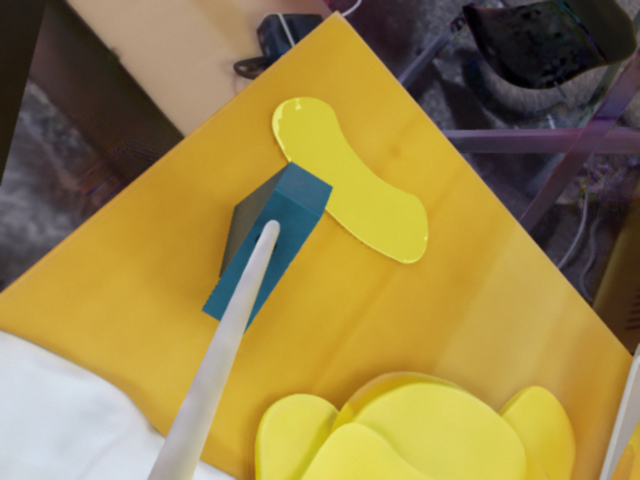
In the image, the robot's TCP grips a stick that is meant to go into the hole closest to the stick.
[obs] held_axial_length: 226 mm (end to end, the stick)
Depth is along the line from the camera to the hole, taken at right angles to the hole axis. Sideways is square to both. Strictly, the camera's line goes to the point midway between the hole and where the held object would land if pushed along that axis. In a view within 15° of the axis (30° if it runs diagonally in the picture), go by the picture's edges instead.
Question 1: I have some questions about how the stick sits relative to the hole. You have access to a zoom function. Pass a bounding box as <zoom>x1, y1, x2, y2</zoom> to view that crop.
<zoom>230, 160, 330, 260</zoom>
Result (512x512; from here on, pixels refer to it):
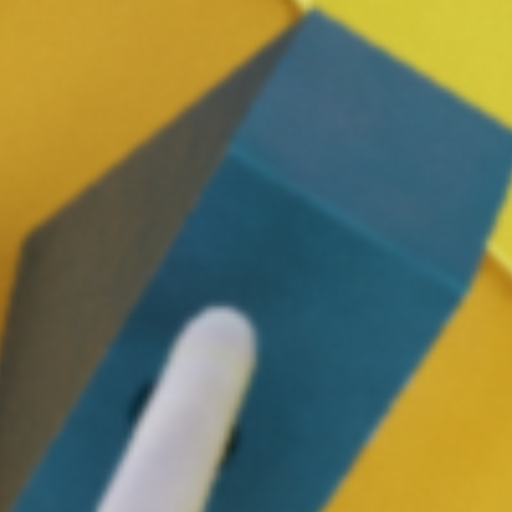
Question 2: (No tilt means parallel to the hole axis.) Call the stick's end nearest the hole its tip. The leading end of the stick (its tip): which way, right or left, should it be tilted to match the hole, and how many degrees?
Right, 3°
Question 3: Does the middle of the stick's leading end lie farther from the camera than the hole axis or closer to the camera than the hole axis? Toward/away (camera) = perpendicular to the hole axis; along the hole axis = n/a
Closer
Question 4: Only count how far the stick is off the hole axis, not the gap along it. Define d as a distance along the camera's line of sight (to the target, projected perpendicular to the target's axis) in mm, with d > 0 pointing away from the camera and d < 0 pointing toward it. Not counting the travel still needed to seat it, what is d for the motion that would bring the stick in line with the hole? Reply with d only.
8.9
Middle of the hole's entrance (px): (182, 427)
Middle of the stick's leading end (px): (225, 330)
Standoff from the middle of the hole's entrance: 1.9 mm
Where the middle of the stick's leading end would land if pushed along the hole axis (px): (232, 317)
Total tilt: 3°
